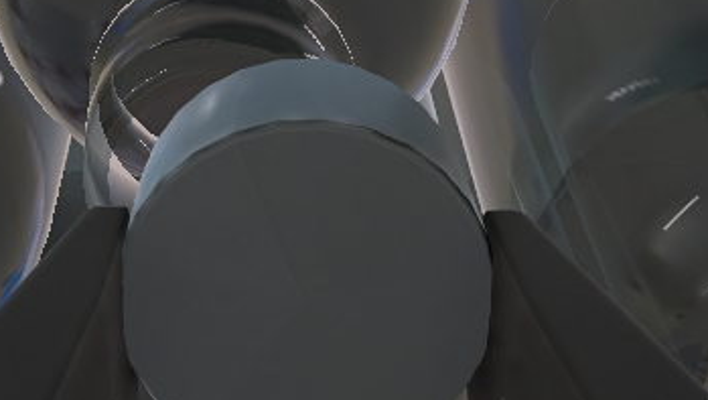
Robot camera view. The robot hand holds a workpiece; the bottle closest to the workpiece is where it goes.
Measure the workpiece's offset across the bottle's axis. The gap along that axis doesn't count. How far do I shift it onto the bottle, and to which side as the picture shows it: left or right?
6.9 mm to the left

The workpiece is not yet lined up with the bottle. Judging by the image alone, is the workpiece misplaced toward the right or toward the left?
Toward the right

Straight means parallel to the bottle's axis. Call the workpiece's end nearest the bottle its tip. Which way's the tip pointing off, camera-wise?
Away from the camera.
